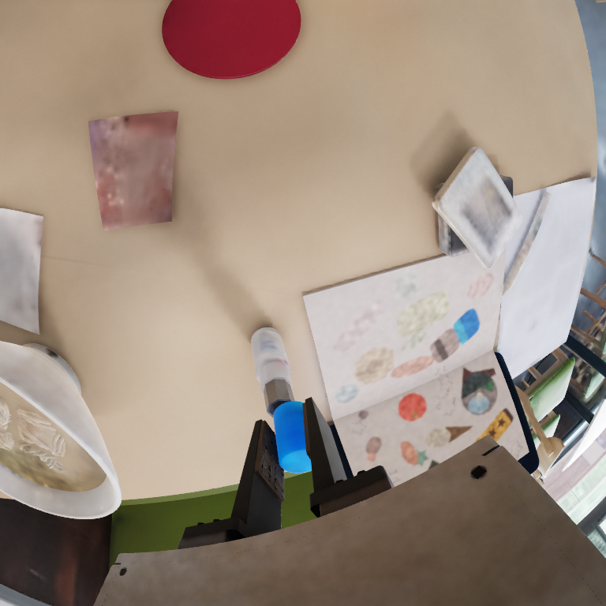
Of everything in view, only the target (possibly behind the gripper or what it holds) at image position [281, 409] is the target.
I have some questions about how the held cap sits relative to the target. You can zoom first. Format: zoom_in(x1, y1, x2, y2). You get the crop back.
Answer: zoom_in(240, 380, 340, 480)
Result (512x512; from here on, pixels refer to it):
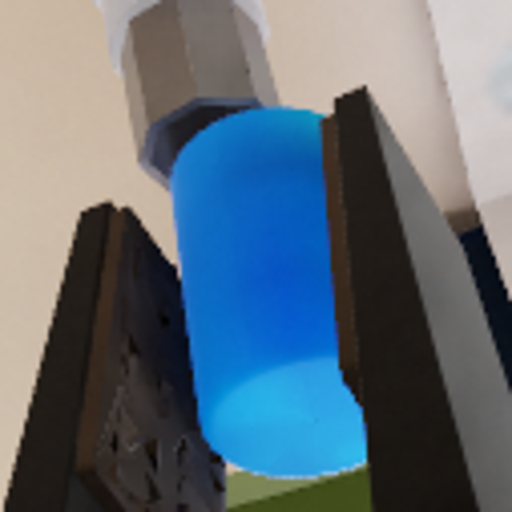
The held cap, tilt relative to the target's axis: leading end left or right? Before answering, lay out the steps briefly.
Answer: Leading end at (268,176)
30 mm back along its center line: (305,369)
If it were straight, that would be at (322,373)
The difference has a component of 14.7 px left
At about 9.26 px/mm, that's 14.7 / 9.26 = 1.6 mm
Its tail end leans asin(1.6 / 30) = 3° that way, so its leading end points right
So: right
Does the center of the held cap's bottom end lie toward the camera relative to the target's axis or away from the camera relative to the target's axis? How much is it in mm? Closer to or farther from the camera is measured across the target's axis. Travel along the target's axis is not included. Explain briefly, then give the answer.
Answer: Leading end at (268,176), target at (213,148)
Gap along the axis ≈ 5.0 mm
Pushed straight on, it lands at (260,147)
Its miss has a component of 10.3 px away from the camera
Scale that way ≈ 5.36 px/mm
Offset = 10.3 / 5.36 = 1.9 mm
So: away, 1.9 mm
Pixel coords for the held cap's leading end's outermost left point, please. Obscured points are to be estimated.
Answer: (171,195)
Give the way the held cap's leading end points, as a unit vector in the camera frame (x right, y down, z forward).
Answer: [-0.16, -0.41, 0.90]
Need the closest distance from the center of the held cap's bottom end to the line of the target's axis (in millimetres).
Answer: 6.0 mm
